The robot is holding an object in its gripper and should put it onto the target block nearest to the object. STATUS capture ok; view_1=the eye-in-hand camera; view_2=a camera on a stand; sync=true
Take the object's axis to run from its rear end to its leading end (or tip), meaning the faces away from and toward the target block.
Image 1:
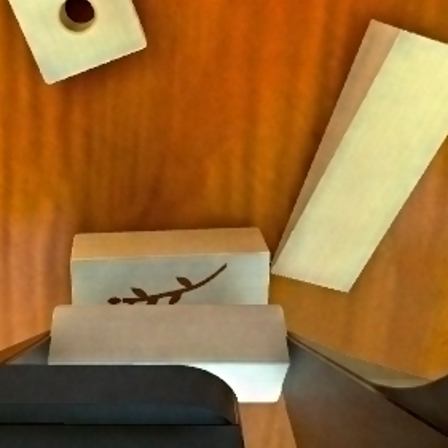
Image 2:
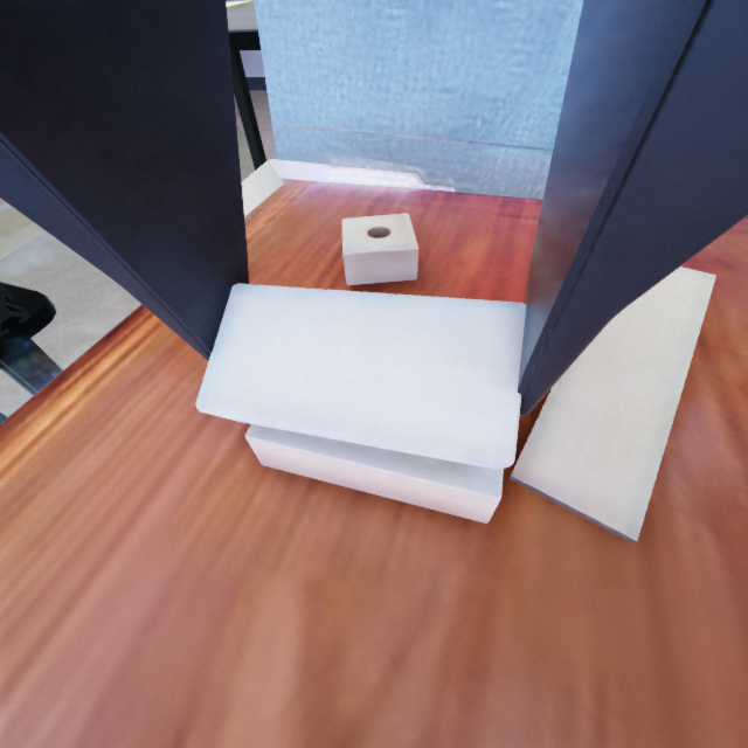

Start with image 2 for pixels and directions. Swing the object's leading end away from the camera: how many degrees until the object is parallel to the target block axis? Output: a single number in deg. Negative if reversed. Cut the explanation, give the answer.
-24
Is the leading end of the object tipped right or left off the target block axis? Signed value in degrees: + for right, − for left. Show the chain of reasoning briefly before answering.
Leading end at [368, 379]
10 mm back along its center line: [356, 366]
If it were straight, that would be at [365, 348]
The difference has a component of 10.4 px left
At about 4.92 px/mm, that's 10.4 / 4.92 = 2.1 mm
Its rear end leans asin(2.1 / 10) = 12° that way, so its leading end points right
Answer: 12
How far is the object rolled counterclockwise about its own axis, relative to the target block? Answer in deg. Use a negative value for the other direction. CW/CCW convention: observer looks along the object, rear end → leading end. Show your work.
Across its leading end, its midline runs from [355, 443] to [380, 320]
Matched to the target block, that would run from [354, 443] to [381, 320]
So it's rolled about 1° counterclockwise
Answer: 1
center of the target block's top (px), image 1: [171, 298]
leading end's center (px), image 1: [167, 326]
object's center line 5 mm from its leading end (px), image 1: [168, 345]
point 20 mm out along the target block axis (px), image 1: [177, 346]
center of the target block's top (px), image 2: [379, 412]
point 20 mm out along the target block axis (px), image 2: [375, 357]
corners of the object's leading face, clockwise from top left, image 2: [265, 310], [519, 332], [504, 471], [234, 421]
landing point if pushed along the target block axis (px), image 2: [371, 411]
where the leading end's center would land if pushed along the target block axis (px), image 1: [164, 298]
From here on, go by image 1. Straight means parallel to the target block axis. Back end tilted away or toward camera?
away
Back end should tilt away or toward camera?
toward
